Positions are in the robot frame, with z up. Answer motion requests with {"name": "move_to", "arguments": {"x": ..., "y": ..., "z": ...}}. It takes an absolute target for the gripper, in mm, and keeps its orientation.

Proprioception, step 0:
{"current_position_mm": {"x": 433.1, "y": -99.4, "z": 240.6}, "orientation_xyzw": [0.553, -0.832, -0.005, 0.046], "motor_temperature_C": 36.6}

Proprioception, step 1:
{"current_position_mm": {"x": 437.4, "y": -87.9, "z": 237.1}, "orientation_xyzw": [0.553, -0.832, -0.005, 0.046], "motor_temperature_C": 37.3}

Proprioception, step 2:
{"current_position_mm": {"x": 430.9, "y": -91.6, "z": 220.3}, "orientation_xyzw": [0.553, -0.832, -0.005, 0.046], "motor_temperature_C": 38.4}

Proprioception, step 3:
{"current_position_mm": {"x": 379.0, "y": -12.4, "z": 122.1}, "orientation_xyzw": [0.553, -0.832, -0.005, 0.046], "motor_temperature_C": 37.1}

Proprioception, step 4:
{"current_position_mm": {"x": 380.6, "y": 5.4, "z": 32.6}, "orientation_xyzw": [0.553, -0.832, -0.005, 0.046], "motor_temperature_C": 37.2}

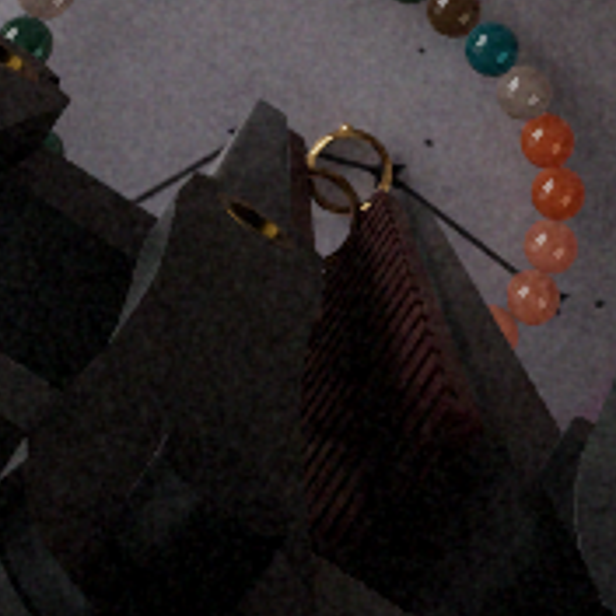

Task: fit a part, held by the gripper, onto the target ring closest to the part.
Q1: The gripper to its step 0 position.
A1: {"name": "move_to", "arguments": {"x": 433.1, "y": -99.4, "z": 240.6}}
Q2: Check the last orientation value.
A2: [0.553, -0.832, -0.005, 0.046]
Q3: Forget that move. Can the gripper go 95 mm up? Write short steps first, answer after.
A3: Now at {"x": 380.6, "y": 5.4, "z": 32.6}
Move by {"x": 0.0, "y": 0.0, "z": 95.0}
x: 380.6 + 0.0 = 380.6
y: 5.4 + 0.0 = 5.4
z: 32.6 + 95.0 = 127.6
So: {"name": "move_to", "arguments": {"x": 380.6, "y": 5.4, "z": 127.6}}
